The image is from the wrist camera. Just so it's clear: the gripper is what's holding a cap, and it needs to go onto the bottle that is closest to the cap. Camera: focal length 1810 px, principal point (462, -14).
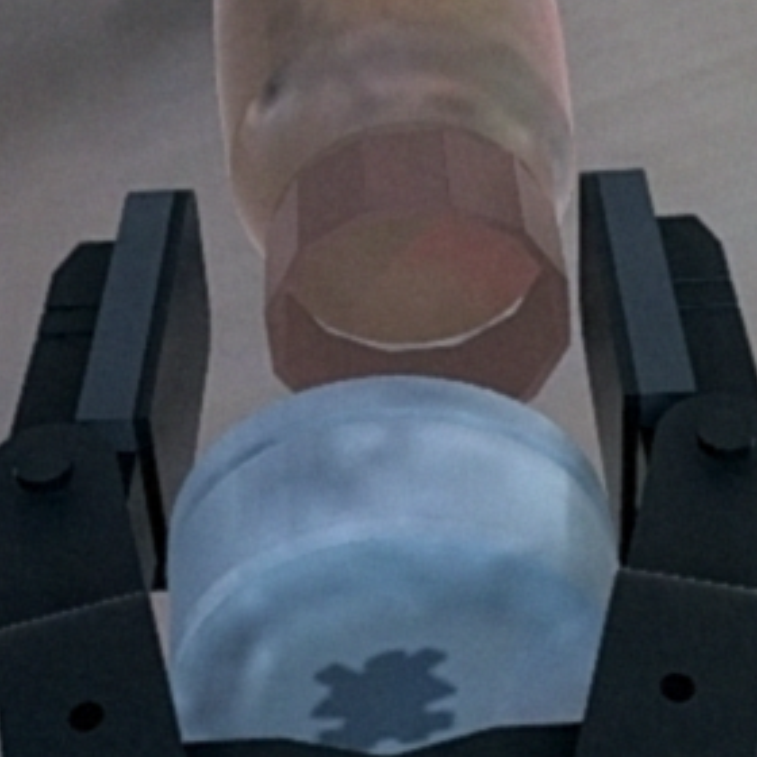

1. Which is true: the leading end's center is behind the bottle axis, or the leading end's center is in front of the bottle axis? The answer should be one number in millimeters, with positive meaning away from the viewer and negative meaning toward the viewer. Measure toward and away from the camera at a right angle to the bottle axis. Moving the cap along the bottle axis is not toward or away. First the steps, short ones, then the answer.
Leading end at (391, 539), bottle at (419, 328)
Gap along the axis ≈ 37.3 mm
Pushed straight on, it lands at (381, 279)
Its miss has a component of 51.0 px toward the viewer
Scale that way ≈ 6.94 px/mm
Offset = 51.0 / 6.94 = 7.3 mm
Answer: -7.3
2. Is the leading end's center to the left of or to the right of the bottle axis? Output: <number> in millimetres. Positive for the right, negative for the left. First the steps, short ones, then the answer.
Leading end at (391, 539), bottle at (419, 328)
Gap along the axis ≈ 37.3 mm
Pushed straight on, it lands at (381, 279)
Its miss has a component of 35.4 px to the left
Scale that way ≈ 8.99 px/mm
Offset = 35.4 / 8.99 = 3.9 mm
Answer: -3.9
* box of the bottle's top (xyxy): [263, 205, 571, 442]
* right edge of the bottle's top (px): (575, 319)
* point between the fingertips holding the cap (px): (392, 276)
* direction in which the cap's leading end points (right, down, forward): [-0.06, -0.51, 0.86]
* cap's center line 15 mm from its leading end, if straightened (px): (396, 674)
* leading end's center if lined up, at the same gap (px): (436, 591)
